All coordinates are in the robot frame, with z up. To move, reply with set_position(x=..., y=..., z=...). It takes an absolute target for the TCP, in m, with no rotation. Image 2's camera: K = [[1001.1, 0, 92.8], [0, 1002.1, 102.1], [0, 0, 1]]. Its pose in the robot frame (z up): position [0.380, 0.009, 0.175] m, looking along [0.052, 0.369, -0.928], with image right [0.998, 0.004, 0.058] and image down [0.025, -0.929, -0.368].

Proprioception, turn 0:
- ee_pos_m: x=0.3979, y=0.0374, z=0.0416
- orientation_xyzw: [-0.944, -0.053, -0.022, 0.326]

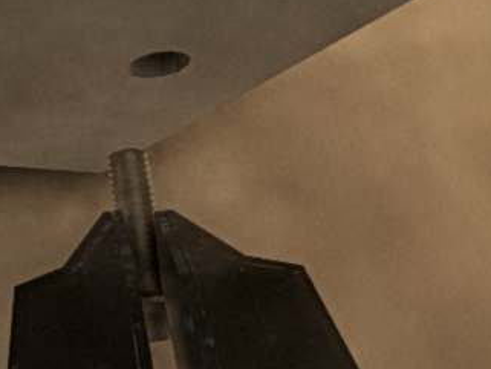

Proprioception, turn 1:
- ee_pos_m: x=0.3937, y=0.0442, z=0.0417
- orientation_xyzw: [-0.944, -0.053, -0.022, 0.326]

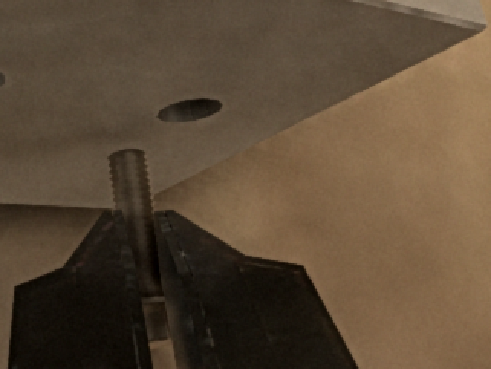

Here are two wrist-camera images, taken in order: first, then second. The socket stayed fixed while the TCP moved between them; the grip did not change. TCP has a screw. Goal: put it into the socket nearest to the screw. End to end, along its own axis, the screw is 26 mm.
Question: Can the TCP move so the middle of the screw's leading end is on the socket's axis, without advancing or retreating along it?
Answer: set_position(x=0.4026, y=0.0455, z=0.0463)
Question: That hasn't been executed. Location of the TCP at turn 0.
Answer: x=0.3979, y=0.0374, z=0.0416
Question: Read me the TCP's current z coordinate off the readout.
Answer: 0.0417 m
